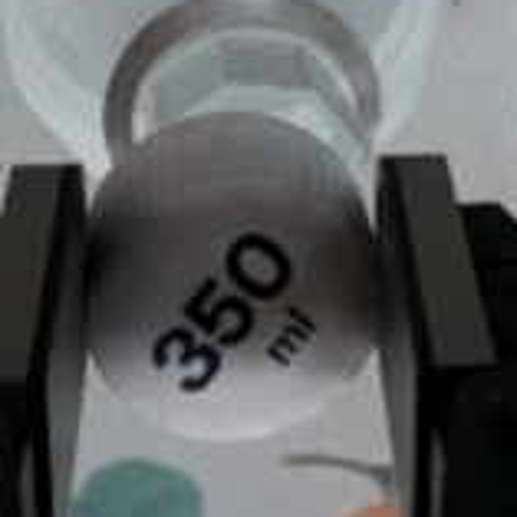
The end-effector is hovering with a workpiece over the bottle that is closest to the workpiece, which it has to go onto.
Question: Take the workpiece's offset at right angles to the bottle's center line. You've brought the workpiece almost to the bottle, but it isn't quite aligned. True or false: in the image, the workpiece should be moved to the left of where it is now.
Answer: False

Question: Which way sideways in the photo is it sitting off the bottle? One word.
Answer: left

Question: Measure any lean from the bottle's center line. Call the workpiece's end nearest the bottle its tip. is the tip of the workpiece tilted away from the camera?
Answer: yes

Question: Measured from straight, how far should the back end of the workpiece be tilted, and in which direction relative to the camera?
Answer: 3°, away from the camera

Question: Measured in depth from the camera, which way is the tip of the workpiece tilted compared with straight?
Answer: Away from the camera
